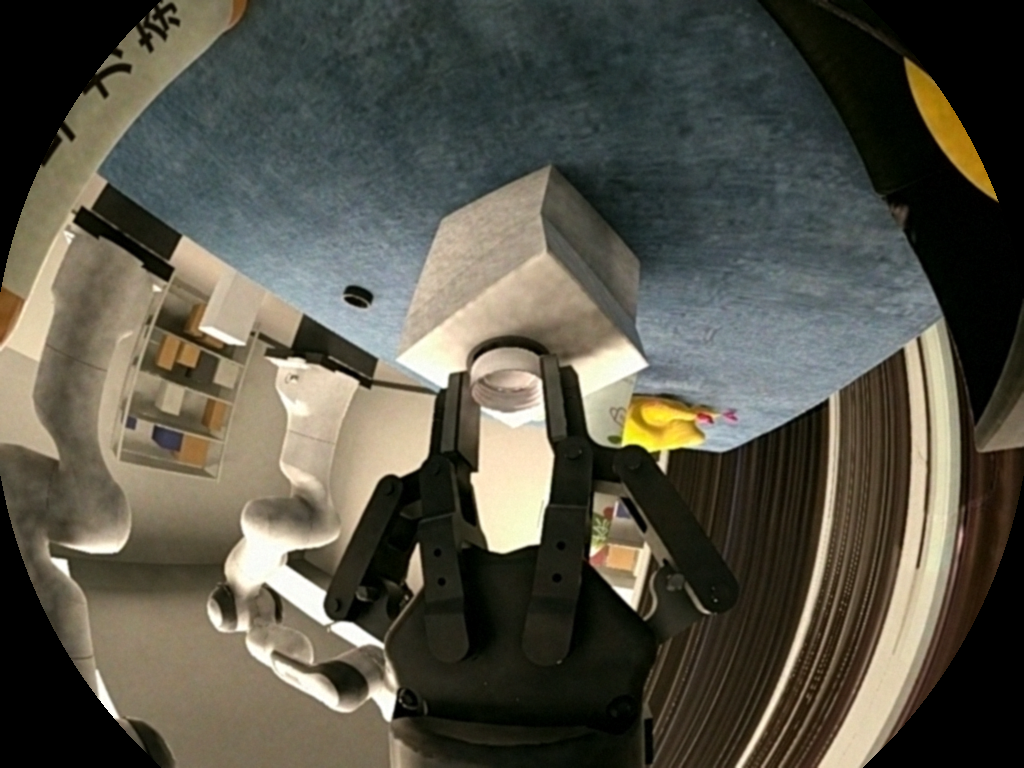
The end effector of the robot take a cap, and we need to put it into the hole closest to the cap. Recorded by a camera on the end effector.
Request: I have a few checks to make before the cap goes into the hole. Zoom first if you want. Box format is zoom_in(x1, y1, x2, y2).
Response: zoom_in(430, 300, 580, 450)
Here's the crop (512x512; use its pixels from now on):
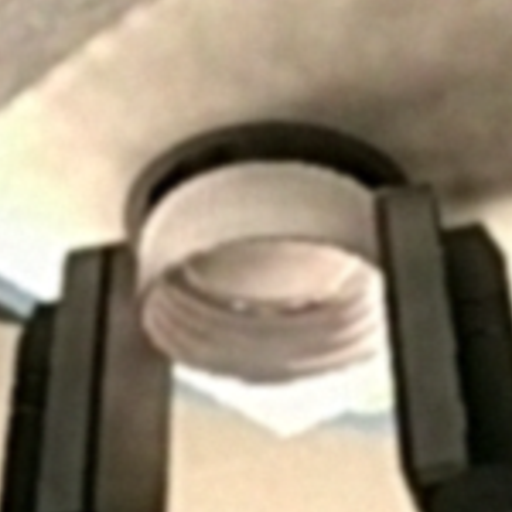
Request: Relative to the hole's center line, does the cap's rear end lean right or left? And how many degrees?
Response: 0°
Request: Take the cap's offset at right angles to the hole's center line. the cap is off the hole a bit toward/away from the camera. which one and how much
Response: toward, 1.5 mm
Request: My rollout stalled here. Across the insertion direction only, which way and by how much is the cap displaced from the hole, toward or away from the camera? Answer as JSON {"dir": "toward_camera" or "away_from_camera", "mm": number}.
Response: {"dir": "toward_camera", "mm": 1.5}
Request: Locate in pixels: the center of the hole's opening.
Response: (271, 224)
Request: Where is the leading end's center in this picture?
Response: (269, 242)
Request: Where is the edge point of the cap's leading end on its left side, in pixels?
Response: (142, 244)
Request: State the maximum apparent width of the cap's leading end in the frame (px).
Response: 254 px
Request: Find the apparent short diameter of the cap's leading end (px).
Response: 154 px
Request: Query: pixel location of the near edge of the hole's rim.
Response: (269, 136)
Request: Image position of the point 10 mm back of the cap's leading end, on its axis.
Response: (271, 307)
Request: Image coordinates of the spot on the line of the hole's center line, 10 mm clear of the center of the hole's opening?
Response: (272, 287)
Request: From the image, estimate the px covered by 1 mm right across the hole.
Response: 7.8
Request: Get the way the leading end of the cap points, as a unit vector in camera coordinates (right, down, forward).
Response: [-0.02, -0.82, 0.58]
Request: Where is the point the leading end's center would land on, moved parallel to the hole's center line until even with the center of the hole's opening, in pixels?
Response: (269, 217)
